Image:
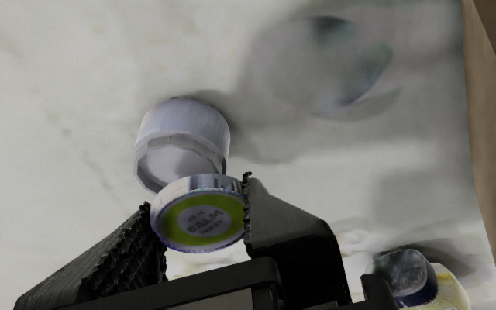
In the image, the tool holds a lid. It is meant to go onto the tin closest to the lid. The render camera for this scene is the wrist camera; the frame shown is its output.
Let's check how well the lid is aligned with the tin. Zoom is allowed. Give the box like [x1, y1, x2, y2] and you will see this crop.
[110, 30, 370, 290]
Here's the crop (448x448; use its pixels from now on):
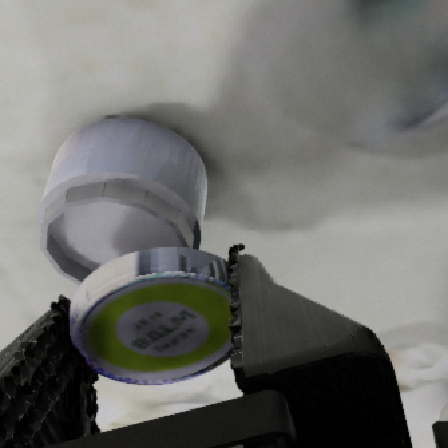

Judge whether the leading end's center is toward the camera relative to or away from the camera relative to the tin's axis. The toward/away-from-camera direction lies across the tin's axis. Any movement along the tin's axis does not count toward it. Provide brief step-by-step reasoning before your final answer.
Leading end at [160, 309], tin at [115, 250]
Gap along the axis ≈ 12.2 mm
Pushed straight on, it lands at [167, 267]
Its miss has a component of 7.1 px away from the camera
Scale that way ≈ 2.71 px/mm
Offset = 7.1 / 2.71 = 2.6 mm
Answer: away

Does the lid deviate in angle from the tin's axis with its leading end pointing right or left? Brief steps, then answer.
Leading end at [160, 309]
10 mm back along its center line: [164, 345]
If it were straight, that would be at [154, 346]
The difference has a component of 9.1 px right
At about 4.6 px/mm, that's 9.1 / 4.6 = 2.0 mm
Its tail end leans asin(2.0 / 10) = 12° that way, so its leading end points left
Answer: left
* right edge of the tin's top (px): [191, 264]
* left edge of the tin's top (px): [38, 235]
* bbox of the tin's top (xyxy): [40, 198, 190, 296]
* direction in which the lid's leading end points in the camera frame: [-0.13, -0.71, 0.69]
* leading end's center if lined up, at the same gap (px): [106, 292]
